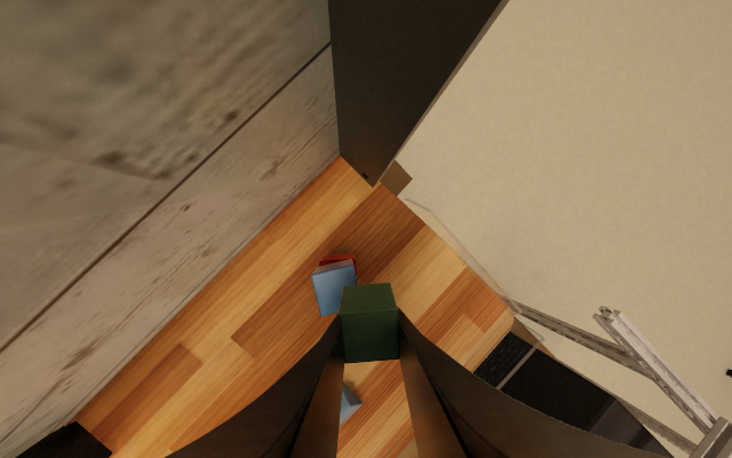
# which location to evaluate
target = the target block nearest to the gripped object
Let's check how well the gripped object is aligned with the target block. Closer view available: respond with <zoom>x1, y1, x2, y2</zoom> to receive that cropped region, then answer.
<zoom>260, 210, 430, 380</zoom>
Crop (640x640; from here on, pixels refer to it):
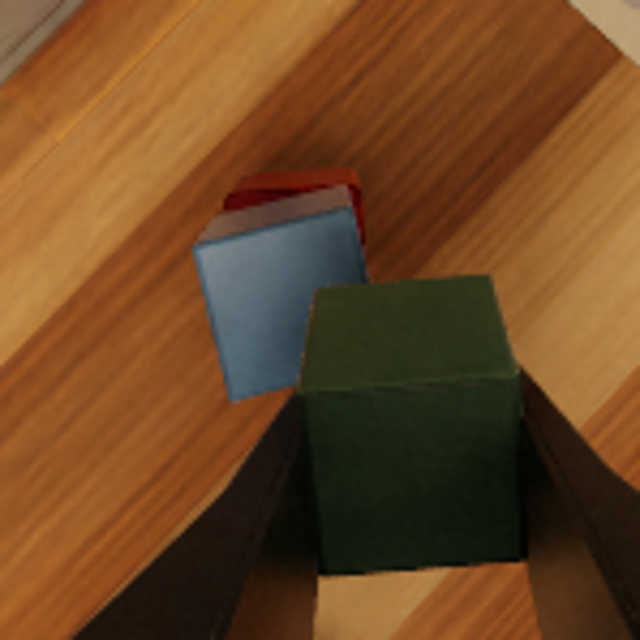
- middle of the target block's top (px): (290, 305)
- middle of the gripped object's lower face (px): (409, 357)
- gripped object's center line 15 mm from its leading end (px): (412, 414)
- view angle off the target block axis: 16.4 degrees
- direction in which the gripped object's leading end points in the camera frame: [-0.02, -0.22, 0.98]
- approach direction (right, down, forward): [-0.10, 0.00, 1.00]
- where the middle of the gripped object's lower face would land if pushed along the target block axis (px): (402, 334)
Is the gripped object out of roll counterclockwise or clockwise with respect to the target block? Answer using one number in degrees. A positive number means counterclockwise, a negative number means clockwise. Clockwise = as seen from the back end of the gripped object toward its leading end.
-7.6
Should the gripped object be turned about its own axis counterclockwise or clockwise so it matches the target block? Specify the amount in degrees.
7.6 degrees counterclockwise
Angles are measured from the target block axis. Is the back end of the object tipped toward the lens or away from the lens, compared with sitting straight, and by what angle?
Away from the lens, 12.1°
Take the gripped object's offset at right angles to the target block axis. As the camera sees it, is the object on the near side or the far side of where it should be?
the far side
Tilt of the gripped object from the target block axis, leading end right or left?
right
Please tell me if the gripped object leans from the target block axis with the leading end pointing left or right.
right
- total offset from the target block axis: 21.0 mm
